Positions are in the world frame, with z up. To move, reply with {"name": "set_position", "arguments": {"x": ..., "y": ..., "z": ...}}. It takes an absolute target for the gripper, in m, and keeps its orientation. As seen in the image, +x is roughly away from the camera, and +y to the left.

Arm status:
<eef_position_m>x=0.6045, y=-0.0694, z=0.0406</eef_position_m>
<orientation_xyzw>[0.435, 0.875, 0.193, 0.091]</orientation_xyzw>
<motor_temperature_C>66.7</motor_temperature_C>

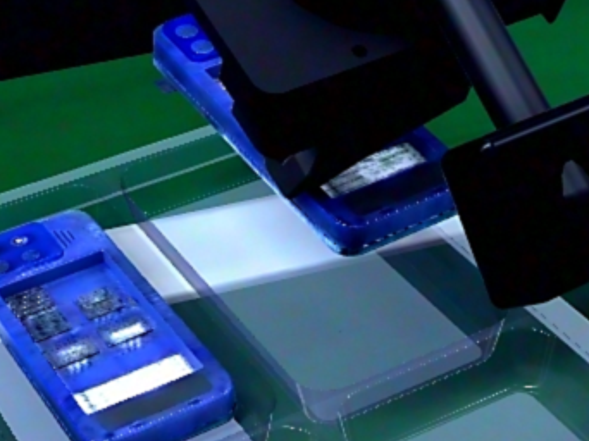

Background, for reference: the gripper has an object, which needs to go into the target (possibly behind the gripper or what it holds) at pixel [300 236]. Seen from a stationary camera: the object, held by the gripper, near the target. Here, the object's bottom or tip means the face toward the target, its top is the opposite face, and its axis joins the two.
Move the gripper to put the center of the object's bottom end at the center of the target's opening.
{"name": "set_position", "arguments": {"x": 0.5950, "y": -0.0697, "z": 0.0031}}
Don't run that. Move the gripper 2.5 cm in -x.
{"name": "set_position", "arguments": {"x": 0.5795, "y": -0.0694, "z": 0.0406}}
